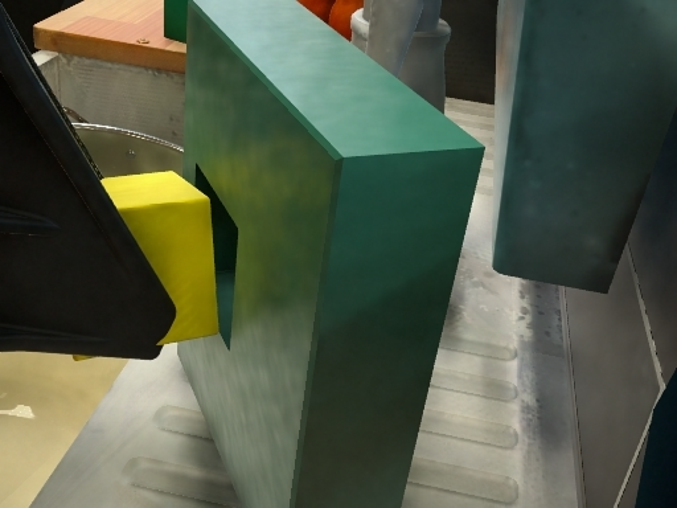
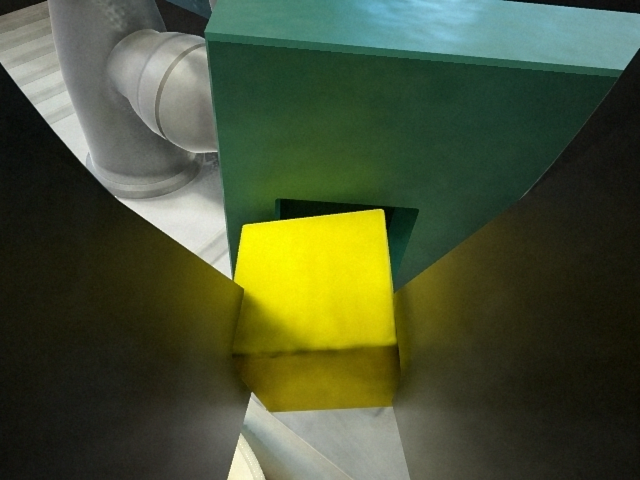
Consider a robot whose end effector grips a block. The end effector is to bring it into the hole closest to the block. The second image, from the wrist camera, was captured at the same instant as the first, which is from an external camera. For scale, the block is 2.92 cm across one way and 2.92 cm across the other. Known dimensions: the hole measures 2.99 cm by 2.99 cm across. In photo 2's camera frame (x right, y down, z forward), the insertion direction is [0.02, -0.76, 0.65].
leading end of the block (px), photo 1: [195, 248]
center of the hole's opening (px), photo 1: [212, 255]
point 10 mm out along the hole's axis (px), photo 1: [166, 260]
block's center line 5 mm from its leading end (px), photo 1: [173, 252]
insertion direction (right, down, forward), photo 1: [0.91, -0.11, 0.41]
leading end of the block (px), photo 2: [324, 258]
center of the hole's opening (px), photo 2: [339, 249]
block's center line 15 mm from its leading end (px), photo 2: [323, 316]
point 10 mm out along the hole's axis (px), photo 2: [340, 285]
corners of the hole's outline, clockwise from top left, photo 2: [275, 198], [420, 208], [391, 290], [274, 283]
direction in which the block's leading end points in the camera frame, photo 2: [0.01, -0.78, 0.63]
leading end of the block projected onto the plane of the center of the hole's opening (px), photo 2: [324, 249]
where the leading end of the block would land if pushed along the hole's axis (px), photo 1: [207, 247]
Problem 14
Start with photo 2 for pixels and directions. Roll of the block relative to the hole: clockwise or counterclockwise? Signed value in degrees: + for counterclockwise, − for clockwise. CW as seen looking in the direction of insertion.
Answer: 15.4
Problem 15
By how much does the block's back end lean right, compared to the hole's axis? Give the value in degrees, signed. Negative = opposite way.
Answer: 0.3
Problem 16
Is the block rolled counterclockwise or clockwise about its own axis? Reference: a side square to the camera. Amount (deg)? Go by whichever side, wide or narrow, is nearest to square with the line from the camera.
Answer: 10.7° counterclockwise
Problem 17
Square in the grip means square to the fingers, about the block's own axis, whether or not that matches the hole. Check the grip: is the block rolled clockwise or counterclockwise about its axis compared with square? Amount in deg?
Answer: 10.4° counterclockwise
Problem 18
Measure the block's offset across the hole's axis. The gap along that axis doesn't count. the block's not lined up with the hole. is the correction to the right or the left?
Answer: to the right
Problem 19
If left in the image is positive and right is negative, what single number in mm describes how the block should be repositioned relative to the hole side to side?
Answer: -3.6 mm
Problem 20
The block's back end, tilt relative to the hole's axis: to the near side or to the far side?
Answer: far side
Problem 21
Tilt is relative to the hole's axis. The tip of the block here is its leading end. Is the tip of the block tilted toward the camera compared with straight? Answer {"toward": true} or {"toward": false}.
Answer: {"toward": true}
